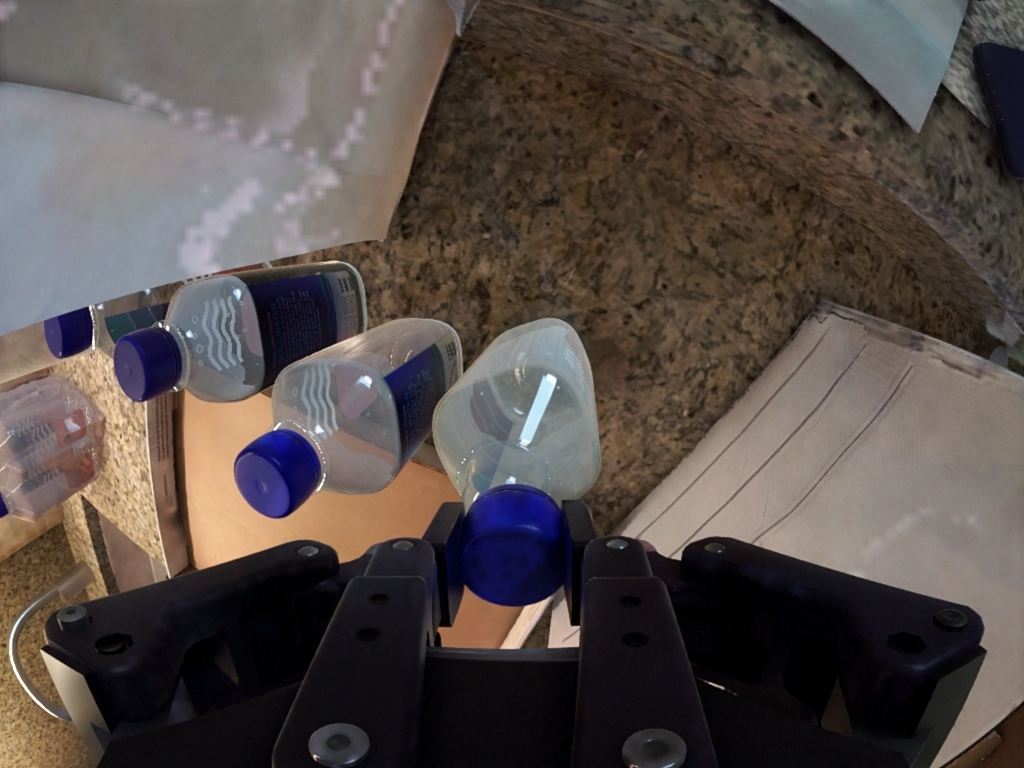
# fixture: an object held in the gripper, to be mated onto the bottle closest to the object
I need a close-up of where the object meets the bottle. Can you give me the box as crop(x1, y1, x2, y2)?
crop(380, 380, 620, 620)
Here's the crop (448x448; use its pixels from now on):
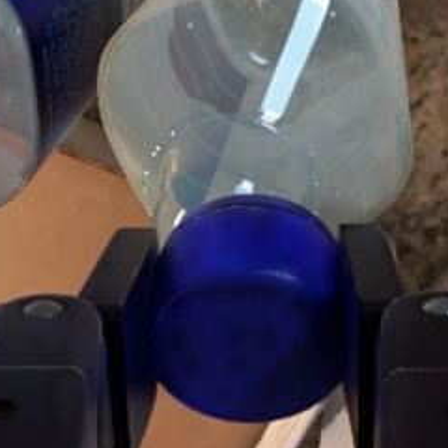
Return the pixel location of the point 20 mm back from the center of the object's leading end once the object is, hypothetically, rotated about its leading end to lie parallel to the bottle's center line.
(231, 348)
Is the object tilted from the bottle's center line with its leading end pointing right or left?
left
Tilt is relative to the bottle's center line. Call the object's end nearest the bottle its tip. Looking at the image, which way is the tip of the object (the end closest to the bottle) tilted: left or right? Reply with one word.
left
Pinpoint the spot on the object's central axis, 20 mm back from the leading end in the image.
(249, 349)
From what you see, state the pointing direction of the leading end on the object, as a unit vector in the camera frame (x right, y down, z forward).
[0.02, -0.30, 0.95]
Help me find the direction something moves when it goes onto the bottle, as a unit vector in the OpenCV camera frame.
[0.14, -0.29, 0.95]
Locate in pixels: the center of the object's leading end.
(251, 267)
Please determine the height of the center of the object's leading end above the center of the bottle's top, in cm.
0.51 cm
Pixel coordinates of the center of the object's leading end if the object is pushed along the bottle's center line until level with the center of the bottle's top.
(255, 250)
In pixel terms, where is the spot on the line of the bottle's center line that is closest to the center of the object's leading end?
(206, 268)
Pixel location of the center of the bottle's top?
(212, 250)
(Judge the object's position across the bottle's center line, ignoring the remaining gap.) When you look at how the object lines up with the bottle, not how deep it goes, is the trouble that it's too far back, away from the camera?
No
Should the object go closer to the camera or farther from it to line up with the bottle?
Farther
